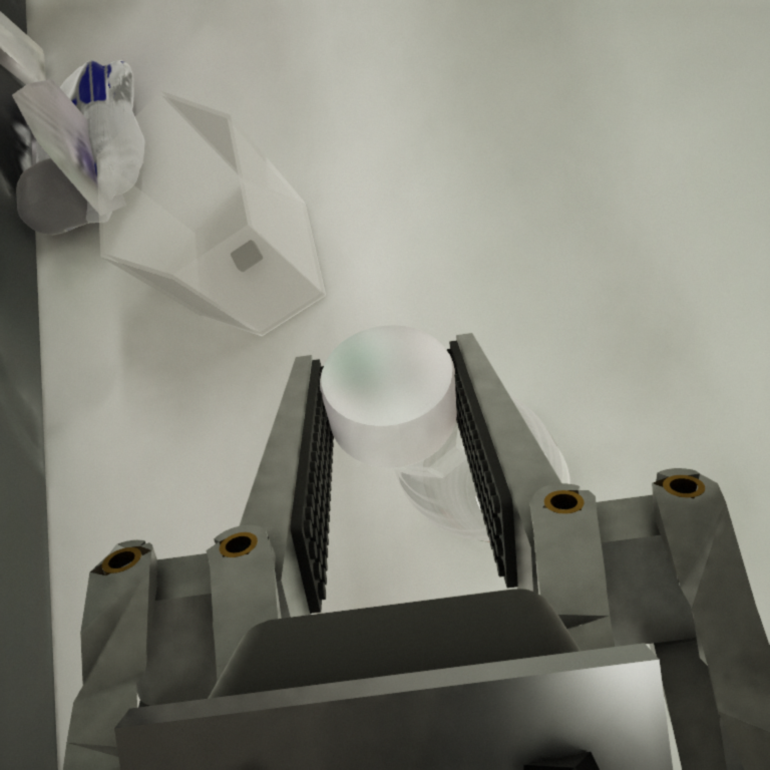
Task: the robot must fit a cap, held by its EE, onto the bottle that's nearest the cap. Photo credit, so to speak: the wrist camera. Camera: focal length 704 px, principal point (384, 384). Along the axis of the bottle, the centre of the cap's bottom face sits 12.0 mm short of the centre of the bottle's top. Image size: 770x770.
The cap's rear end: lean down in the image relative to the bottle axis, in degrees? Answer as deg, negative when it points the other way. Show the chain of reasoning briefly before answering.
Leading end at (393, 418)
10 mm back along its center line: (389, 394)
If it were straight, that would be at (382, 410)
The difference has a component of 17.0 px up in the image
At about 3.88 px/mm, that's 17.0 / 3.88 = 4.4 mm
Its rear end leans asin(4.4 / 10) = 26° that way, so its leading end points down in the image
Answer: -26

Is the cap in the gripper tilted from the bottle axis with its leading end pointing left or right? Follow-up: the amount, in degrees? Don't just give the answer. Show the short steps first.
Leading end at (393, 418)
10 mm back along its center line: (389, 394)
If it were straight, that would be at (382, 410)
The difference has a component of 6.2 px right
At about 3.81 px/mm, that's 6.2 / 3.81 = 1.6 mm
Its rear end leans asin(1.6 / 10) = 9° that way, so its leading end points left
Answer: 9° left

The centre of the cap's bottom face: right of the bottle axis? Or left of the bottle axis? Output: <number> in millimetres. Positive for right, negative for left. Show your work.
Leading end at (393, 418), bottle at (416, 424)
Gap along the axis ≈ 12.0 mm
Pushed straight on, it lands at (405, 425)
Its miss has a component of 11.1 px left
Scale that way ≈ 3.47 px/mm
Offset = 11.1 / 3.47 = 3.2 mm
Answer: -3.2

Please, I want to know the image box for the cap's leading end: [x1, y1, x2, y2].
[332, 371, 455, 470]

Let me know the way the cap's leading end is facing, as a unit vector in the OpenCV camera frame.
[0.10, 0.64, 0.76]

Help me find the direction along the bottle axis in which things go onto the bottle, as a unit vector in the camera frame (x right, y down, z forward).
[0.29, 0.23, 0.93]
